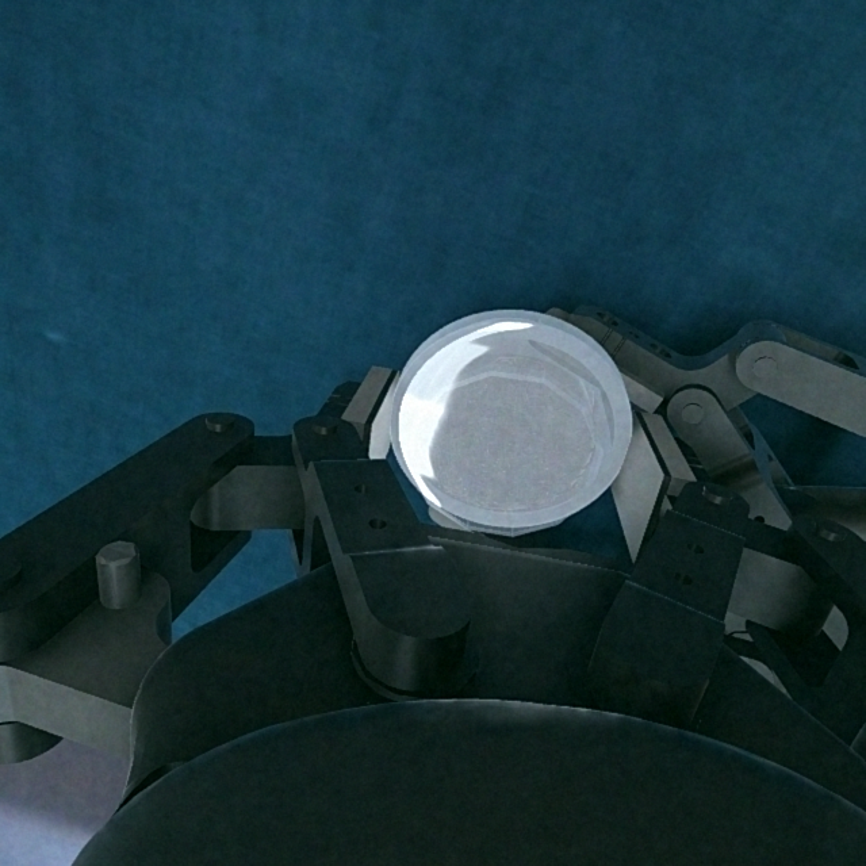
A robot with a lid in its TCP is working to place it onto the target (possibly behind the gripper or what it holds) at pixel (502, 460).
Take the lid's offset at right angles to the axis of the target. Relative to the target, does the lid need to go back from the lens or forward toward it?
Back from the lens, 14.6 mm.
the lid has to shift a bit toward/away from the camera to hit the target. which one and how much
away, 14.6 mm
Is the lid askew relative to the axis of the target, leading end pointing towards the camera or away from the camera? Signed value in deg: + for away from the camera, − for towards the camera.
-1.5
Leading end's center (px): (508, 420)
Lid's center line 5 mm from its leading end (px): (507, 430)
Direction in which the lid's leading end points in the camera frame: [0.13, -0.52, 0.84]
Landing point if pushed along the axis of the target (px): (508, 413)
